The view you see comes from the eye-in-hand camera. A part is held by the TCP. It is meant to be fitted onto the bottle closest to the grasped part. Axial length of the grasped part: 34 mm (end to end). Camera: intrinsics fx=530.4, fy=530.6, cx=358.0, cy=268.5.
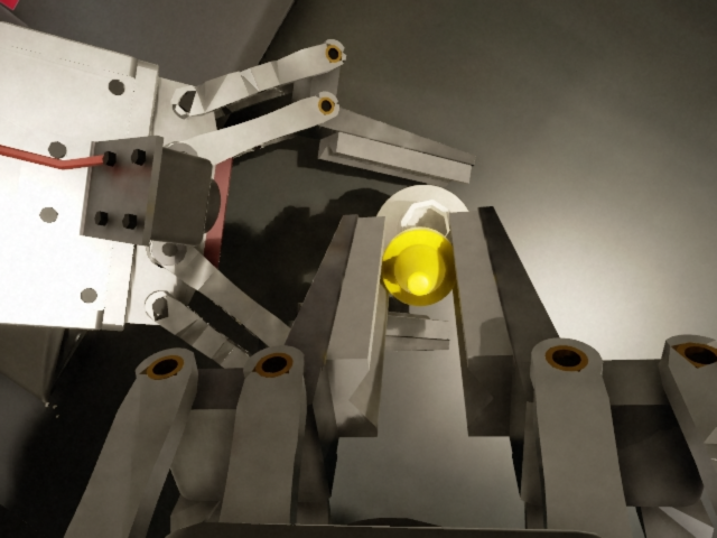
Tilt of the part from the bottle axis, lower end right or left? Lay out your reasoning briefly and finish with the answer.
Lower end at (419, 262)
30 mm back along its center line: (419, 280)
If it were straight, that would be at (424, 261)
The difference has a component of 4.8 px left
At about 4.54 px/mm, that's 4.8 / 4.54 = 1.1 mm
Its upper end leans asin(1.1 / 30) = 2° that way, so its lower end points right
Answer: Right
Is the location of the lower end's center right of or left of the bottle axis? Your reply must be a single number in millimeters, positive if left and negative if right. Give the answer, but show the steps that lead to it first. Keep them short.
Lower end at (419, 262), bottle at (427, 226)
Gap along the axis ≈ 4.5 mm
Pushed straight on, it lands at (419, 262)
Its miss has a component of 8.5 px left
Scale that way ≈ 3.52 px/mm
Offset = 8.5 / 3.52 = 2.4 mm
Answer: +2.4
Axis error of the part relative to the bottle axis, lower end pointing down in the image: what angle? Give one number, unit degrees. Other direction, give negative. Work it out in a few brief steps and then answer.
Lower end at (419, 262)
30 mm back along its center line: (419, 280)
If it were straight, that would be at (424, 261)
The difference has a component of 19.4 px down in the image
At about 4.52 px/mm, that's 19.4 / 4.52 = 4.3 mm
Its upper end leans asin(4.3 / 30) = 8° that way, so its lower end points up in the image
Answer: -8
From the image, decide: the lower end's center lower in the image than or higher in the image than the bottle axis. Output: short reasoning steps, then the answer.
Lower end at (419, 262), bottle at (427, 226)
Gap along the axis ≈ 4.5 mm
Pushed straight on, it lands at (419, 262)
Its miss has a component of 36.7 px down in the image
Scale that way ≈ 3.5 px/mm
Offset = 36.7 / 3.5 = 10.5 mm
Answer: Lower
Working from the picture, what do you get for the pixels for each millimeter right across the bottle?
3.5
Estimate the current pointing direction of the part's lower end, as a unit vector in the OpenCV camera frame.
[0.12, -0.15, 0.98]
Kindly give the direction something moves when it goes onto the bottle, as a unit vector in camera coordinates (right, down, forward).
[0.08, 0.00, 1.00]
